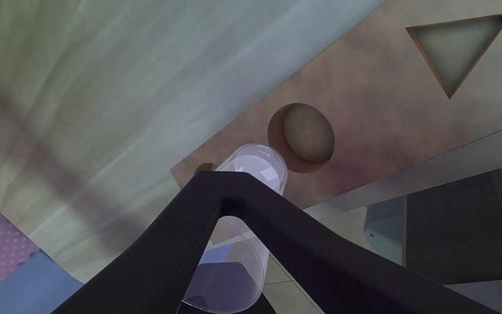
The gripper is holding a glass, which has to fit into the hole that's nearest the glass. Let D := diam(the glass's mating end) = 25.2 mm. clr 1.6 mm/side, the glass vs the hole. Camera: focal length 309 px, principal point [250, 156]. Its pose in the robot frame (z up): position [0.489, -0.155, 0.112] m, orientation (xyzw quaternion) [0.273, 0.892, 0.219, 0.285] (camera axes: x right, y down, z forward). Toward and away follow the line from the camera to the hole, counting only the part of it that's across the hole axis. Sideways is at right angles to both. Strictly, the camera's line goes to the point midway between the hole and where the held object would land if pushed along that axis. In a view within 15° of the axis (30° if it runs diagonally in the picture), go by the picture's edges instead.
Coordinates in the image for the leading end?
[259, 168]
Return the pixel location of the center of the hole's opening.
[298, 139]
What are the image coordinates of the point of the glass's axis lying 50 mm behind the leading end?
[208, 253]
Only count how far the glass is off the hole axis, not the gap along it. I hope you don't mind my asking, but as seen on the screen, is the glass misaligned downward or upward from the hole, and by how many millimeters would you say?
Downward, 1.6 mm
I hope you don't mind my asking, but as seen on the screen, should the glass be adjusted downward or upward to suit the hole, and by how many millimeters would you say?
Upward, 1.6 mm
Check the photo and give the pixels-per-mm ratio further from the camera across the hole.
2.3
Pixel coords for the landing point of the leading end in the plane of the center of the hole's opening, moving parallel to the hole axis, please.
[270, 161]
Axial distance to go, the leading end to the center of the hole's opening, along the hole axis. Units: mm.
8.7 mm
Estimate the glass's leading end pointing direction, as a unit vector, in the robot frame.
[0.19, 0.07, -0.98]
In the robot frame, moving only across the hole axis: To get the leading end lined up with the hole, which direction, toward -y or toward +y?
-y
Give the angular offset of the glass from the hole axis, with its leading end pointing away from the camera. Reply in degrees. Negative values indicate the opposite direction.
10
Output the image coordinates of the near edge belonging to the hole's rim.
[328, 120]
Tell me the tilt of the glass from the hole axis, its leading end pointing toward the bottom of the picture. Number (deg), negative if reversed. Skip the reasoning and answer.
-13
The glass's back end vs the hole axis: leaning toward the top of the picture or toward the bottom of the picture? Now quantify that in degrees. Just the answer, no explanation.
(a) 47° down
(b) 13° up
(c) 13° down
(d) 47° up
c
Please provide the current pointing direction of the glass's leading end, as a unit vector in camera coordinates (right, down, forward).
[0.29, -0.41, 0.86]
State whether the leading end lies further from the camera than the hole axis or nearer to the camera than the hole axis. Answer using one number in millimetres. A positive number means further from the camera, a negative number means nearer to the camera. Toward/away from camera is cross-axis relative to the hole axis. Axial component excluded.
17.6
